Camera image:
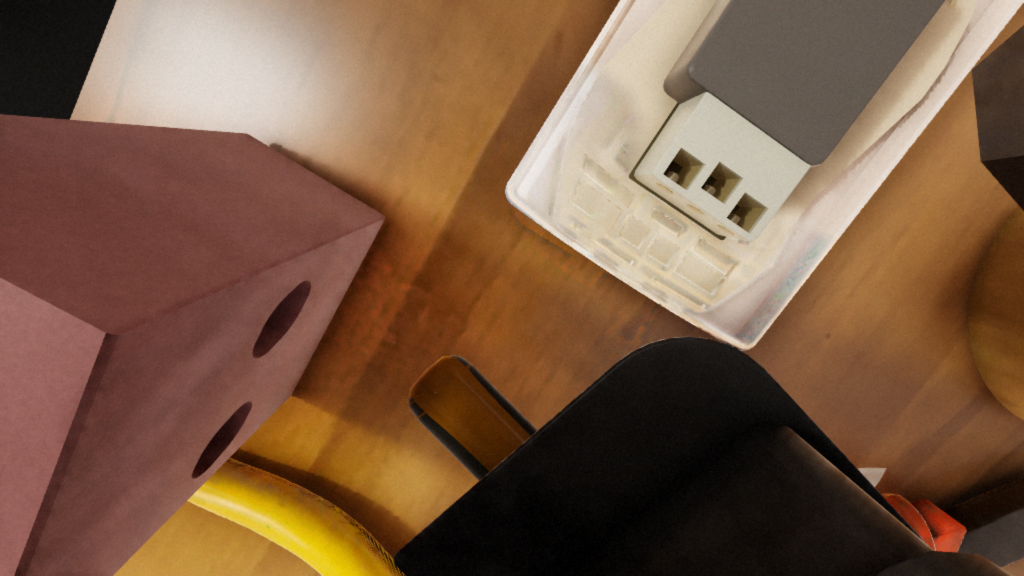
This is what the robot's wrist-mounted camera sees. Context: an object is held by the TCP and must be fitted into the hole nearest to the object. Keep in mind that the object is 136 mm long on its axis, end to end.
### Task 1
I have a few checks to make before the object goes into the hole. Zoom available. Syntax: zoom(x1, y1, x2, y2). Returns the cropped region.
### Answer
zoom(150, 90, 610, 550)
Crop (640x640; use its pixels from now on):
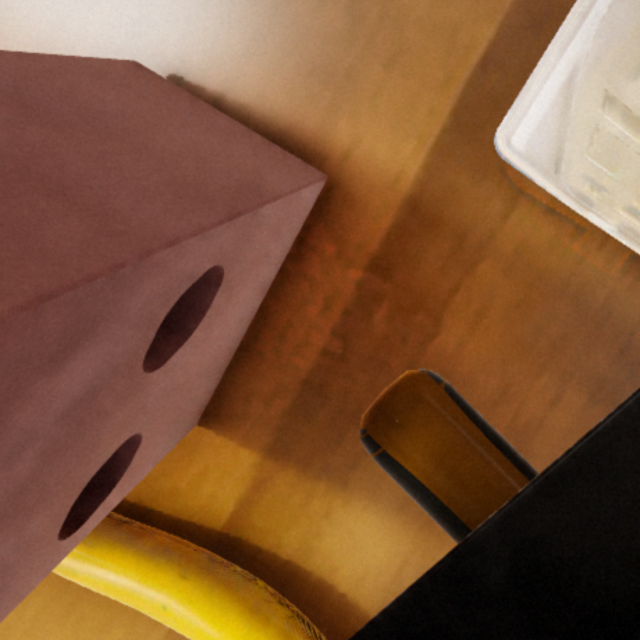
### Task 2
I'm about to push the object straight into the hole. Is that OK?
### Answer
No. Tilt the object's tail end 15 deg up in the image, pivoting on its leading end. Move the object 4.7 mm down in the image and 1.4 mm closer to the camera. Then slide it straight in.
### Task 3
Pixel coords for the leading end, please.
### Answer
(382, 390)
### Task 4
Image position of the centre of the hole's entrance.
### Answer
(185, 318)
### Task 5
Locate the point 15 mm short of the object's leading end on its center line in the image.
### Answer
(450, 458)
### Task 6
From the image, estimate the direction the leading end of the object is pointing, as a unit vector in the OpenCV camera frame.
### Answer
[-0.69, -0.72, -0.07]
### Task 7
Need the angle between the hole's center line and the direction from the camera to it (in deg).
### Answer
76
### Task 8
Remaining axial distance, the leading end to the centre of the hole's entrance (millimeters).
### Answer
30.0 mm
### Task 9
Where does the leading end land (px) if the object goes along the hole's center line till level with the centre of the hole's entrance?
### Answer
(206, 292)
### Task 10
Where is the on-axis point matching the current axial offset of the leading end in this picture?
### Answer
(366, 418)
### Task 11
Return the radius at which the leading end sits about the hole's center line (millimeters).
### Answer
4.9
